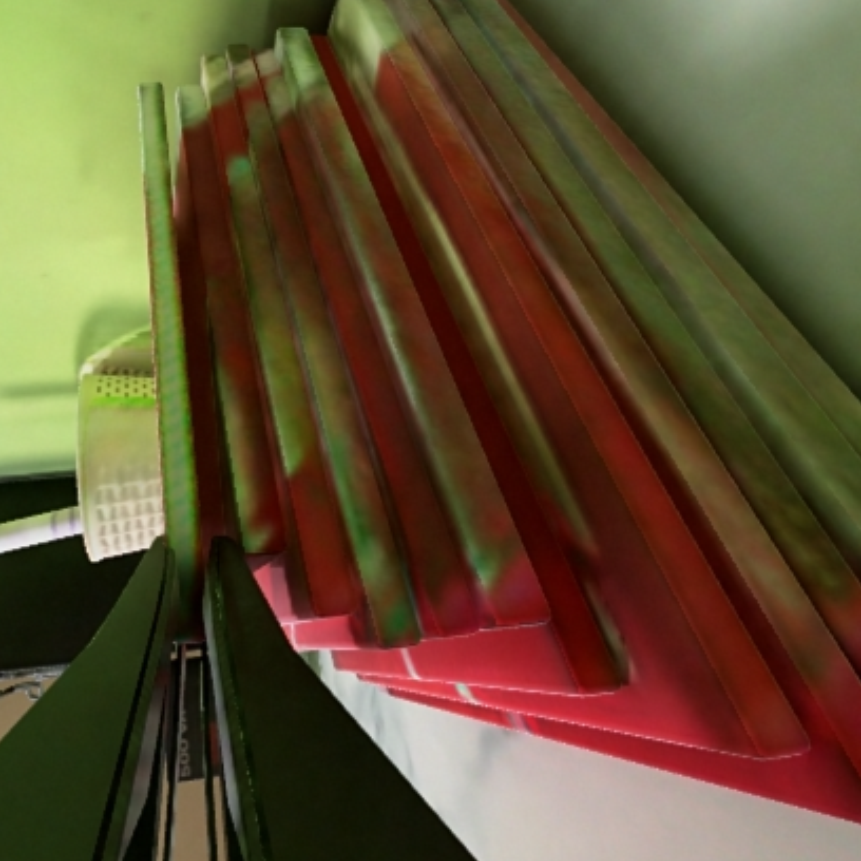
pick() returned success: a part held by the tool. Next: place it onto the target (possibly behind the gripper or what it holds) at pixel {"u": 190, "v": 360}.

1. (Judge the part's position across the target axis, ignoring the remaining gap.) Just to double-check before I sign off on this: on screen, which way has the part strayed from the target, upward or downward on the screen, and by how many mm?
Downward, 6 mm
